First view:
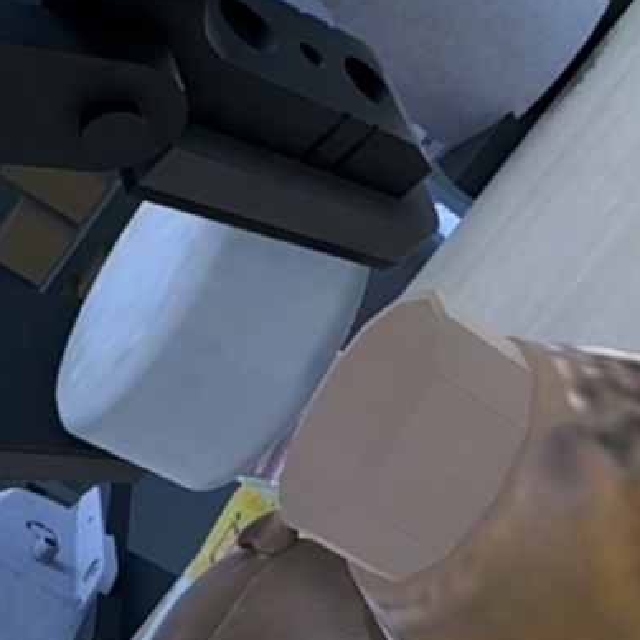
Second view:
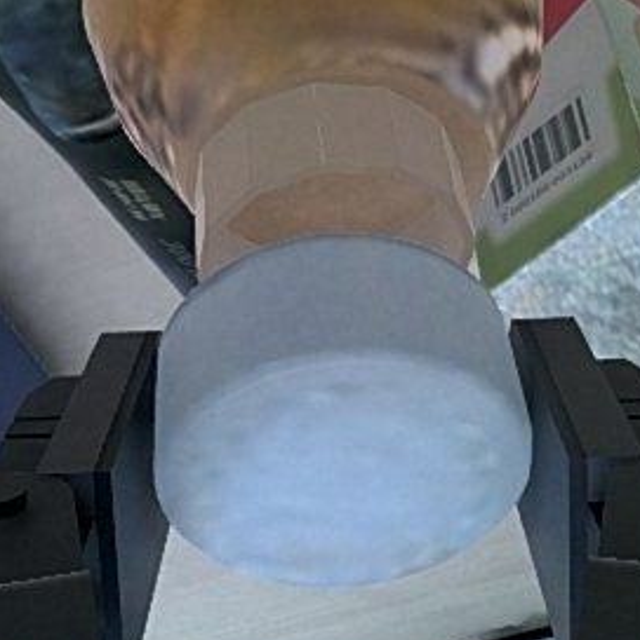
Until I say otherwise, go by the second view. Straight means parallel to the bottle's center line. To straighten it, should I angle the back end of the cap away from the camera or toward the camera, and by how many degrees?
Away from the camera, 5 degrees
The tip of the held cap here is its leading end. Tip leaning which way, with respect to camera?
Away from the camera.
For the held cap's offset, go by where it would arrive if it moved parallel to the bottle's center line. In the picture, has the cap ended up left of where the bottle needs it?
Yes
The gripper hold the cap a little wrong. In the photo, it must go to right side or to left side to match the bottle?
Right side
